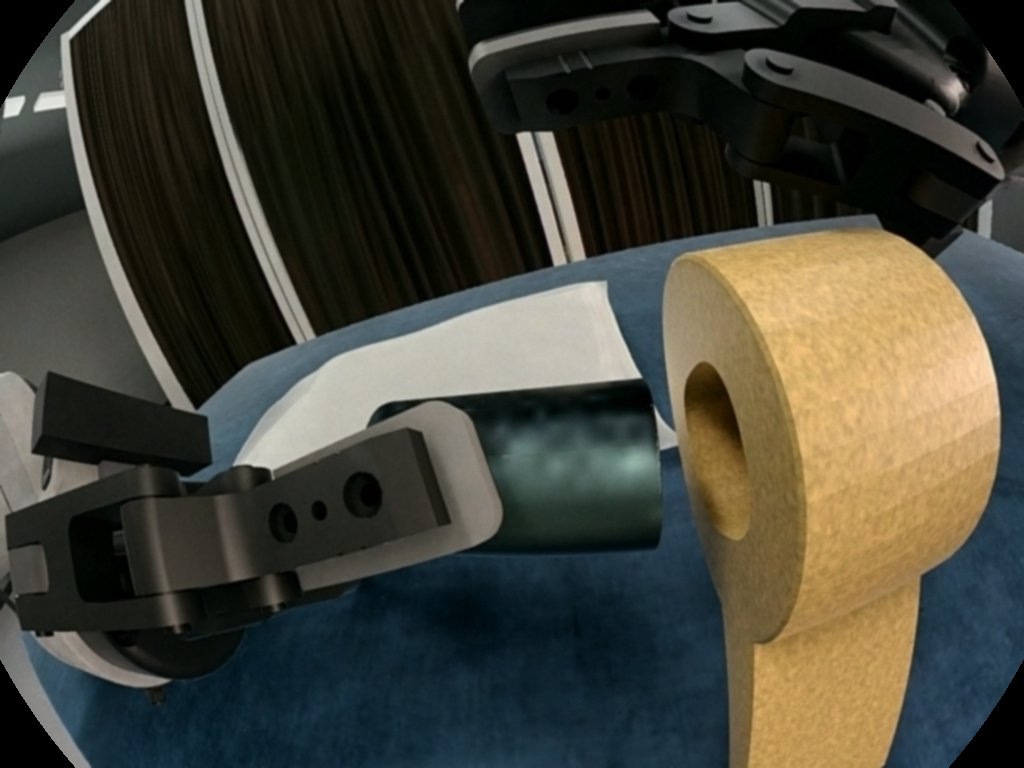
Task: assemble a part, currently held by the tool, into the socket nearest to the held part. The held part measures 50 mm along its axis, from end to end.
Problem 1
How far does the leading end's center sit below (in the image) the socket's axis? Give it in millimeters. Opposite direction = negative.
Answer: -0.5
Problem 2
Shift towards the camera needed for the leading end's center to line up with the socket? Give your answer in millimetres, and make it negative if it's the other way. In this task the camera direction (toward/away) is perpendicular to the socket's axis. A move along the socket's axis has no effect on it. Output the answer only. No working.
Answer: -0.4
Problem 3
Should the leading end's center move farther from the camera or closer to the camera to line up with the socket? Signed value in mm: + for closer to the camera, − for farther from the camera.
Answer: -0.4
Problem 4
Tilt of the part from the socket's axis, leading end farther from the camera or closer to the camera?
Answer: Farther
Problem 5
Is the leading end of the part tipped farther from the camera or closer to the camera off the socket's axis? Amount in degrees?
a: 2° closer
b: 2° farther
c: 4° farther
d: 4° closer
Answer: b
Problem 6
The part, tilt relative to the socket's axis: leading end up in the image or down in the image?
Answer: Down
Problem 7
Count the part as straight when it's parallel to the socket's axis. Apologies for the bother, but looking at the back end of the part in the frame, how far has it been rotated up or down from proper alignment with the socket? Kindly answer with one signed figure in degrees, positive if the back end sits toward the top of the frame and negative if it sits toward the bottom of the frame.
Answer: +7°
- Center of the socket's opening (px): (711, 452)
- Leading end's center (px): (646, 464)
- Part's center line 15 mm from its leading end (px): (569, 471)
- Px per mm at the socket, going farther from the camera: 1.2
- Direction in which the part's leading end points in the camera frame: [0.98, -0.09, -0.20]
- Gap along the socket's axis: 13.3 mm
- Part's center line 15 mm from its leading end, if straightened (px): (570, 480)
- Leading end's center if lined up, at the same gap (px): (646, 467)
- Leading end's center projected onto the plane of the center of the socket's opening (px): (711, 449)
